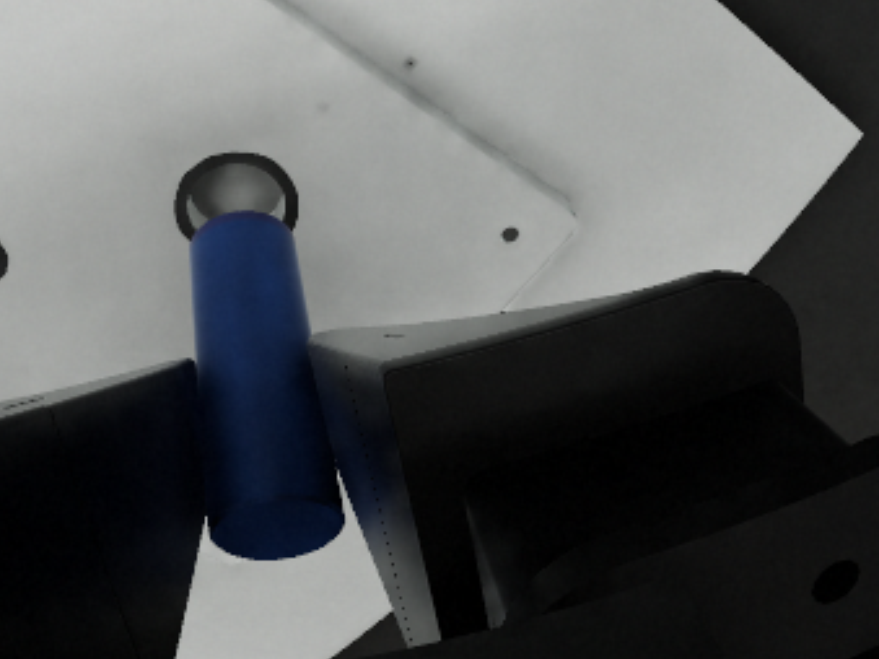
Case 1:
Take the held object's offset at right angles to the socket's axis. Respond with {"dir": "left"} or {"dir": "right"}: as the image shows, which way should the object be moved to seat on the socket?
{"dir": "left"}
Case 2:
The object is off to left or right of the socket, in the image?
Right
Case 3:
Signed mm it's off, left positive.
-0.7 mm
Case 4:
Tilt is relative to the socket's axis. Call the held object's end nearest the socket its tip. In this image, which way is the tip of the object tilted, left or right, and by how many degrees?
Left, 3 degrees
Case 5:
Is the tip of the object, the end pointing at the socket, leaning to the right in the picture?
No
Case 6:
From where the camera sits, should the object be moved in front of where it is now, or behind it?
behind
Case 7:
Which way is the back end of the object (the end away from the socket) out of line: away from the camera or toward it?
Away from the camera
